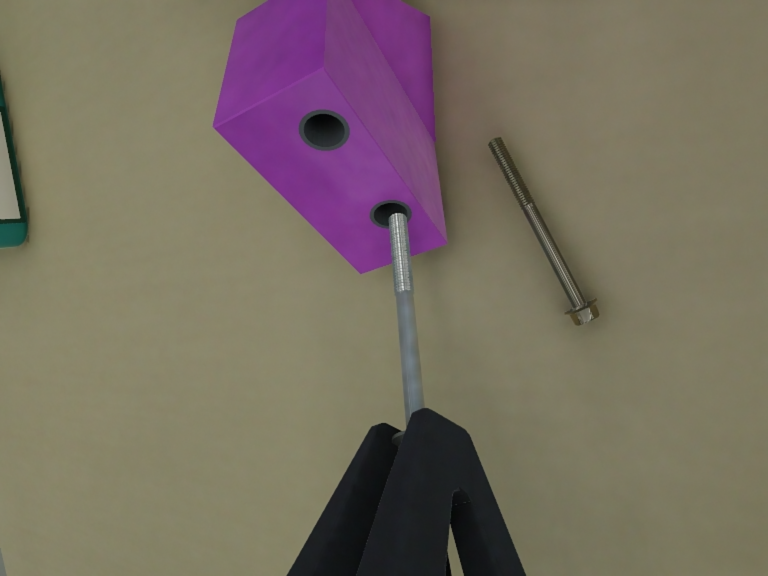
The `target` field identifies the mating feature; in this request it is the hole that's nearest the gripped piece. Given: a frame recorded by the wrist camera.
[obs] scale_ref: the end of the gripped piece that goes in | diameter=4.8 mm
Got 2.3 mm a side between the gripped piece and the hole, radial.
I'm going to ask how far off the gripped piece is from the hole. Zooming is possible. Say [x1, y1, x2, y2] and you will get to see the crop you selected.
[330, 190, 500, 360]
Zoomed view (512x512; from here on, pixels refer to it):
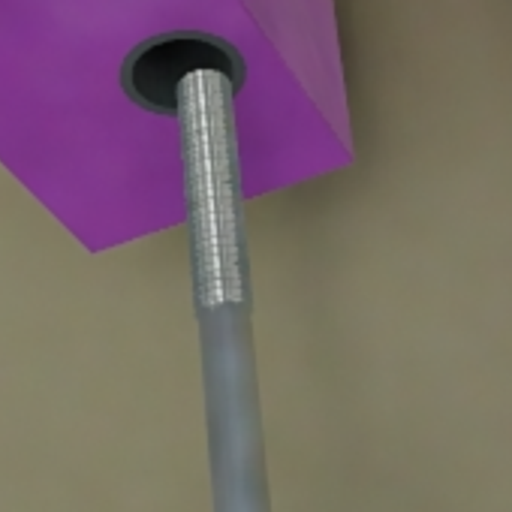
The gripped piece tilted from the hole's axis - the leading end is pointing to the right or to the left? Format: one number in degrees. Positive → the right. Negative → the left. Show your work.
Leading end at (203, 82)
30 mm back along its center line: (230, 377)
If it were straight, that would be at (222, 375)
The difference has a component of 7.2 px to the right
At about 13.03 px/mm, that's 7.2 / 13.03 = 0.6 mm
Its tail end leans asin(0.6 / 30) = 1° that way, so its leading end points to the left
Answer: -1
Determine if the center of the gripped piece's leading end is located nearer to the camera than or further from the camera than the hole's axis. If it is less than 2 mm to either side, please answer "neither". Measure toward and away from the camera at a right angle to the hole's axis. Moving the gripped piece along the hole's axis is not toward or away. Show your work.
Leading end at (203, 82), hole at (182, 74)
Gap along the axis ≈ 3.9 mm
Pushed straight in, it lands at (201, 49)
Its miss has a component of 23.7 px nearer to the camera
Scale that way ≈ 7.65 px/mm
Offset = 23.7 / 7.65 = 3.1 mm
Answer: Nearer
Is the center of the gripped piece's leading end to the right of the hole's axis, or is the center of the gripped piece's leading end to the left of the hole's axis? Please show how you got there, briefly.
Leading end at (203, 82), hole at (182, 74)
Gap along the axis ≈ 3.9 mm
Pushed straight in, it lands at (201, 49)
Its miss has a component of 19.9 px to the right
Scale that way ≈ 11.16 px/mm
Offset = 19.9 / 11.16 = 1.8 mm
Answer: Right
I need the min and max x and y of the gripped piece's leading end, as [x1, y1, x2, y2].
[176, 63, 230, 100]
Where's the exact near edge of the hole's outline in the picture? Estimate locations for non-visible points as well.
(180, 38)
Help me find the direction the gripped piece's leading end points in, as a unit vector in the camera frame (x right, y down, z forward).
[-0.05, -0.83, 0.55]
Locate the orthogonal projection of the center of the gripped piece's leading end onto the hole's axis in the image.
(184, 107)
